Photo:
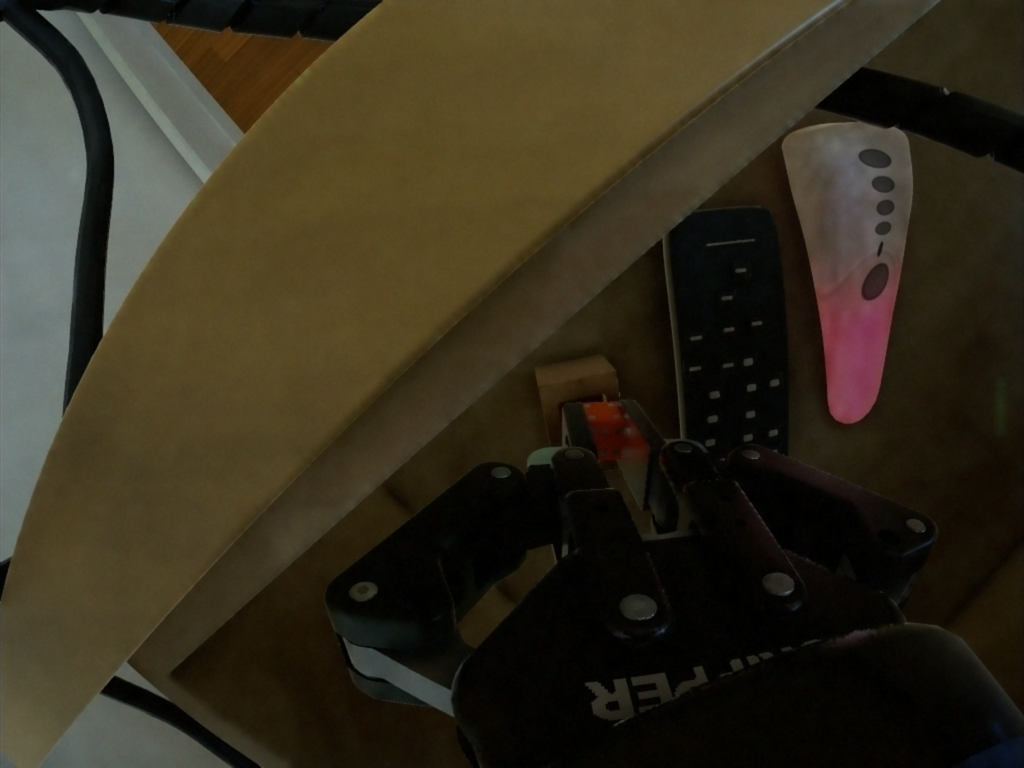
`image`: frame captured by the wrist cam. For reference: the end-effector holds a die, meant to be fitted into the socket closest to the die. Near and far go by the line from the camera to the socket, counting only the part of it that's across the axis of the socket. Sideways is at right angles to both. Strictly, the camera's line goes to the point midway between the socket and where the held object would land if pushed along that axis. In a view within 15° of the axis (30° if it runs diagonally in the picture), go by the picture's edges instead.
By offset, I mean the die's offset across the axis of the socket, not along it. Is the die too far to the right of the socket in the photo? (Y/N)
Y

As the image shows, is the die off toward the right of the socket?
Yes

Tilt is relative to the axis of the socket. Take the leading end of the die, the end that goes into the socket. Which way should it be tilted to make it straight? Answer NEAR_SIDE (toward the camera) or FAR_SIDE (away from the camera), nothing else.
FAR_SIDE

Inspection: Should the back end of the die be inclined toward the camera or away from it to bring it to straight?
The back end should be inclined 9° toward the camera.

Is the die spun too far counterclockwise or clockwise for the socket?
Clockwise
